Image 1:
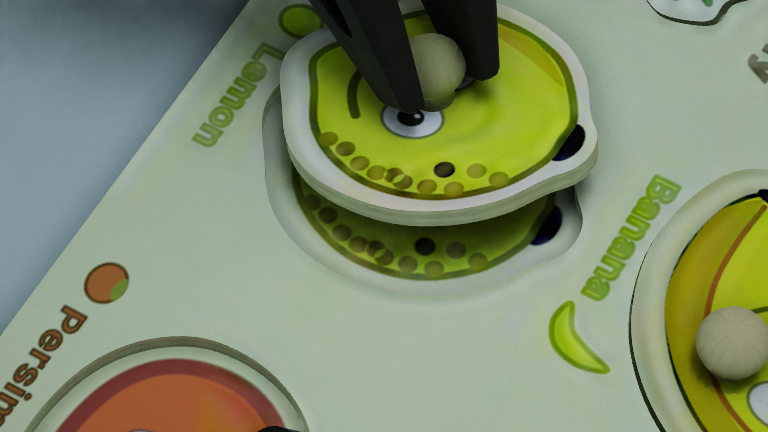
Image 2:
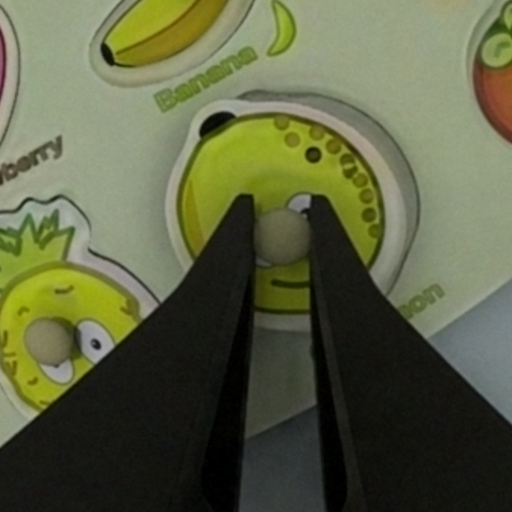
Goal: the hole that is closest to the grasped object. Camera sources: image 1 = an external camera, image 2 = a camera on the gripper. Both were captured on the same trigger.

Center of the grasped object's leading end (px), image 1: [436, 115]
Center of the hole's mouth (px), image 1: [419, 165]
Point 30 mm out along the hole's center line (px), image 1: [419, 68]
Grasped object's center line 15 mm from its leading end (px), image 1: [427, 52]
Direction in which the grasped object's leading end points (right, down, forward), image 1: [0.12, 0.66, 0.75]
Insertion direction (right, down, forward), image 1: [0.01, 0.51, 0.86]
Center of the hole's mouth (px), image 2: [307, 203]
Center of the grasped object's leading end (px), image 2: [284, 219]
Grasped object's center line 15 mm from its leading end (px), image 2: [283, 239]
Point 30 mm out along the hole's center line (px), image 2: [310, 207]
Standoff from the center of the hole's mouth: 0.0078 m
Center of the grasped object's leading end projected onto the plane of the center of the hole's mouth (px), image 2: [285, 217]
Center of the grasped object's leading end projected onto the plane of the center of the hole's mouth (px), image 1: [436, 139]
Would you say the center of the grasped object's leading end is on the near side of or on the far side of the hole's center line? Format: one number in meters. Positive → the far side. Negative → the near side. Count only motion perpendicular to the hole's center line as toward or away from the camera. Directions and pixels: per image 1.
0.0052
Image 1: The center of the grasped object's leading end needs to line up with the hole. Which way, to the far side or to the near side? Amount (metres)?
Near side, 0.0052 m
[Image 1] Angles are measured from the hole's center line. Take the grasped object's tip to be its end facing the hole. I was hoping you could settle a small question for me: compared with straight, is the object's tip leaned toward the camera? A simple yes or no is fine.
Yes
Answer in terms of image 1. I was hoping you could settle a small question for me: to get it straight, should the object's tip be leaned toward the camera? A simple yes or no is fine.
No
